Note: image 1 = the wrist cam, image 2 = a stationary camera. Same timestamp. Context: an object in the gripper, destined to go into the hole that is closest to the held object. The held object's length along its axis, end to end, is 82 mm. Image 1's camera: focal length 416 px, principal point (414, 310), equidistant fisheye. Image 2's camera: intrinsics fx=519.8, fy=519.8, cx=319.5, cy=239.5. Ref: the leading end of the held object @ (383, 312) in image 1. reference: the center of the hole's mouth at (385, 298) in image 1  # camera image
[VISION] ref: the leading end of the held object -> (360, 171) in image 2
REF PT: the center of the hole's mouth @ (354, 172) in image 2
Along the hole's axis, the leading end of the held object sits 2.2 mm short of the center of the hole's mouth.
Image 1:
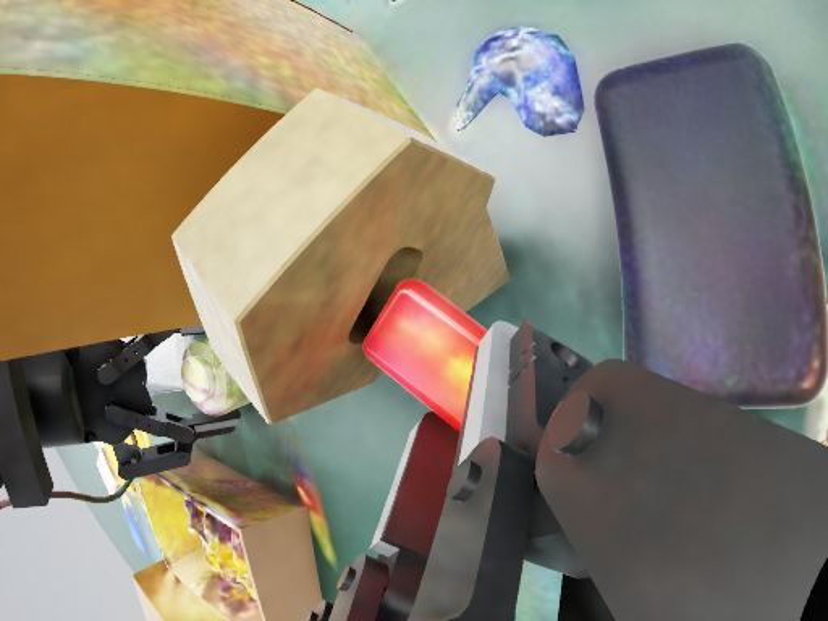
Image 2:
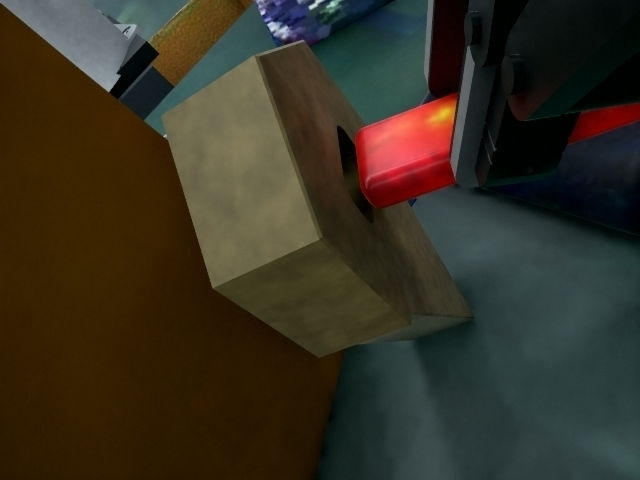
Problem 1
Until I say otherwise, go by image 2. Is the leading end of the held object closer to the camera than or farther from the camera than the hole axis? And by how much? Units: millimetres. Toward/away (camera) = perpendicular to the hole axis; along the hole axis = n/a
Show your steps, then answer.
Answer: Image 2: leading end at (360, 171), hole at (354, 172)
Image 1: leading end at (383, 312), hole at (385, 298)
Let g be the gap along the axis, d the offset away from image 2's camera, and s the offset downward in image 2
s ≈ 0.3 mm
In image 2 it looks 1.4 mm out along the axis: 0.96 g + 0.27 d = 1.4
In image 1 it looks 2.7 mm across the axis (down is positive): -0.97 d + 0.26 s = 2.7
Solving: g = 2.2 mm, d = -2.7 mm
=> 2.7 mm closer
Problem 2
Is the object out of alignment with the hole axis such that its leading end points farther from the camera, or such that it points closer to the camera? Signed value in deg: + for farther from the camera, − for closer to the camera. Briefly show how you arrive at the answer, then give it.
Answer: If it were straight, the object would be seen about 75° from end-on
It's seen about 79° from end-on
Its tail end leans 79 - 75 = 4° farther from the camera, so its leading end points closer to the camera
=> -4
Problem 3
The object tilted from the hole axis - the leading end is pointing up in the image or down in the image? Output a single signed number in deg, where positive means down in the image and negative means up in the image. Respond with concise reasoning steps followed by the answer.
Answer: Leading end at (360, 171)
20 mm back along its center line: (433, 144)
If it were straight, that would be at (429, 136)
The difference has a component of 8.8 px down in the image
At about 3.97 px/mm, that's 8.8 / 3.97 = 2.2 mm
Its tail end leans asin(2.2 / 20) = 6° that way, so its leading end points up in the image
=> -6
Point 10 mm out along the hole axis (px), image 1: (414, 324)
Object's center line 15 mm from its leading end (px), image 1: (431, 350)
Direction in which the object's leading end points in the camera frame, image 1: [-0.77, -0.60, 0.23]
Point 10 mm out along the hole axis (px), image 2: (387, 156)
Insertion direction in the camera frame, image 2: [-0.84, 0.38, 0.38]
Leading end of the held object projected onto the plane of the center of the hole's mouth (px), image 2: (352, 174)
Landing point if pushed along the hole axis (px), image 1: (377, 306)
